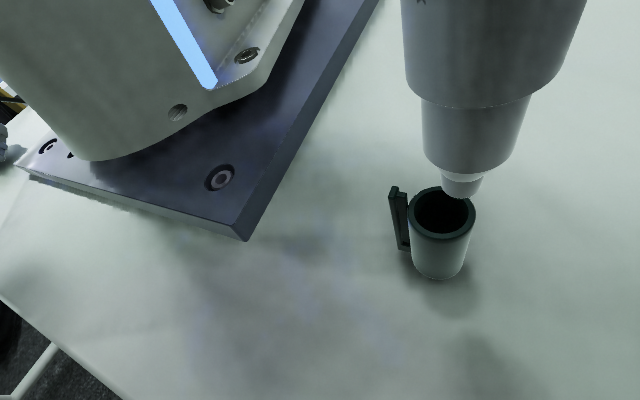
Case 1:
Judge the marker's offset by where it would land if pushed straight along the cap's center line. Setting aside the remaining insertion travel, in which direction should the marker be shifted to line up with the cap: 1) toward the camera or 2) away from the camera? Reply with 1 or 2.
2
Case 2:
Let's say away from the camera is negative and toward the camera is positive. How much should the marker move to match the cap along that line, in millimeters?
-6.3 mm
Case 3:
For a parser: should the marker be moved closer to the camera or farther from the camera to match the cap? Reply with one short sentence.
It should be moved farther from the camera.
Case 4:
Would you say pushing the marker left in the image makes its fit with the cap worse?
No
